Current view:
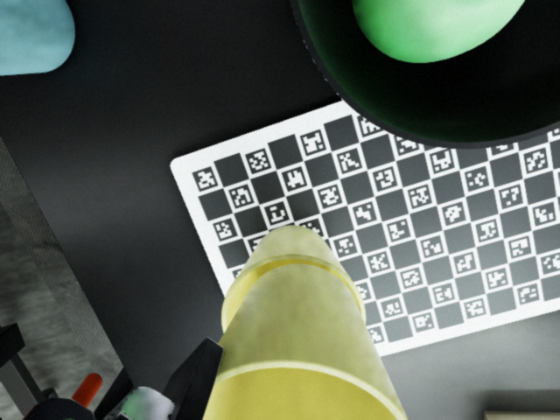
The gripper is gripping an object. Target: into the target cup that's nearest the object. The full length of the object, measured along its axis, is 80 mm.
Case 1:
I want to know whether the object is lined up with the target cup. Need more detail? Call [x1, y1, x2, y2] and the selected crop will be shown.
[100, 80, 440, 420]
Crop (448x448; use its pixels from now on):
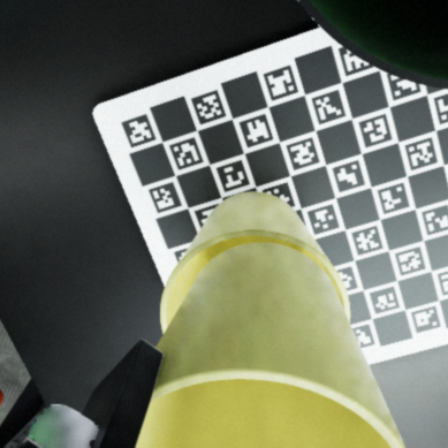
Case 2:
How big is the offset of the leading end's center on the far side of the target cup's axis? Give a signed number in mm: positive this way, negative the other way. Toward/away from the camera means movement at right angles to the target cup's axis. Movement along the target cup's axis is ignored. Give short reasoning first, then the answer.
Leading end at [263, 306], target cup at [254, 318]
Gap along the axis ≈ 4.8 mm
Pushed straight in, it lands at [263, 299]
Its miss has a component of 18.6 px toward the camera
Scale that way ≈ 2.18 px/mm
Offset = 18.6 / 2.18 = 8.5 mm
So: -8.5
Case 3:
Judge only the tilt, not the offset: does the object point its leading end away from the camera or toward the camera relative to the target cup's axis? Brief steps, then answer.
If it were straight, the object would be seen about 31° from end-on
It's seen about 34° from end-on
Its tail end leans 34 - 31 = 3° away from the camera, so its leading end points toward the camera
So: Toward
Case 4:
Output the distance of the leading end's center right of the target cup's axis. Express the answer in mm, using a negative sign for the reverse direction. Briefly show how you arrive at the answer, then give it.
Leading end at [263, 306], target cup at [254, 318]
Gap along the axis ≈ 4.8 mm
Pushed straight in, it lands at [263, 299]
Its miss has a component of 9.0 px right
Scale that way ≈ 2.46 px/mm
Offset = 9.0 / 2.46 = 3.7 mm
So: 3.7
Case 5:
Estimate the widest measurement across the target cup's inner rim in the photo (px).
178
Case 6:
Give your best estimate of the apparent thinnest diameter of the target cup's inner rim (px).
156
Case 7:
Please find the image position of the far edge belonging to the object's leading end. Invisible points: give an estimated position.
[265, 365]
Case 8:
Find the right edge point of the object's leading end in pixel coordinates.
[337, 307]
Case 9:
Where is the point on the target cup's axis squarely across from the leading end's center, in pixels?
[254, 325]
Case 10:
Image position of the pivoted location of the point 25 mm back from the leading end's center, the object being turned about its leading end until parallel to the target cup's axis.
[265, 345]
